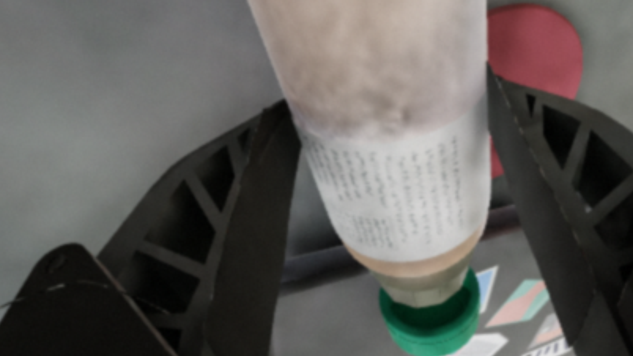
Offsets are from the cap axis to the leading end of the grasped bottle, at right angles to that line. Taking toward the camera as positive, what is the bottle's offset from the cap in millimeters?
-2.9 mm
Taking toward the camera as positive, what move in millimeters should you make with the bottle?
2.9 mm
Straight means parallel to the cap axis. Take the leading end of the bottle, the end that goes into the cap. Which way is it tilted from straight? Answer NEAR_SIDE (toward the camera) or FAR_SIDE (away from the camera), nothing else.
FAR_SIDE
